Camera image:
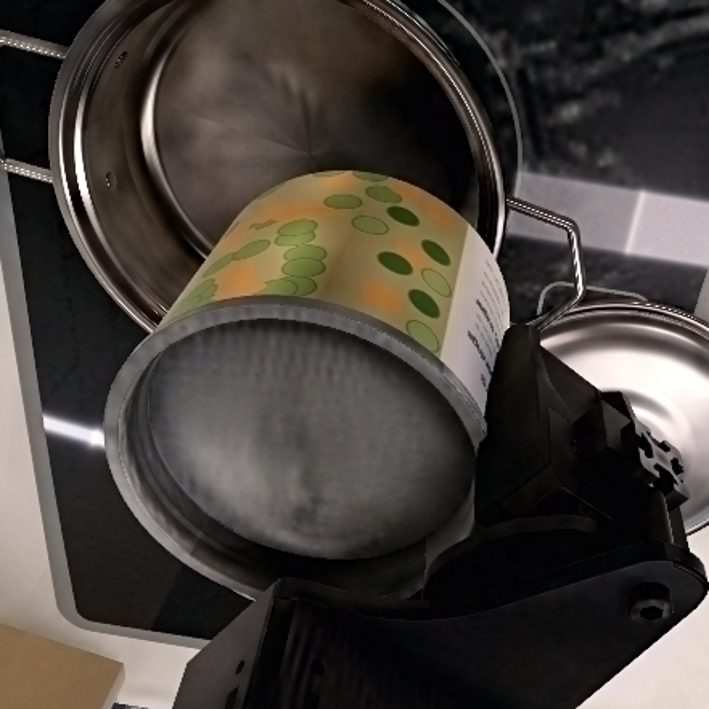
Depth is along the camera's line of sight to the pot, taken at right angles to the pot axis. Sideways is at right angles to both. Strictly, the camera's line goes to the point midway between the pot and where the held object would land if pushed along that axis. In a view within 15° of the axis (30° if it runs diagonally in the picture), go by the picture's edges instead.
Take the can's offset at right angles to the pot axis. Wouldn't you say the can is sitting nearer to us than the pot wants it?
No
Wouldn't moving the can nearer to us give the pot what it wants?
Yes
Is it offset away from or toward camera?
Away
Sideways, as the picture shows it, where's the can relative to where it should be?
Too far right
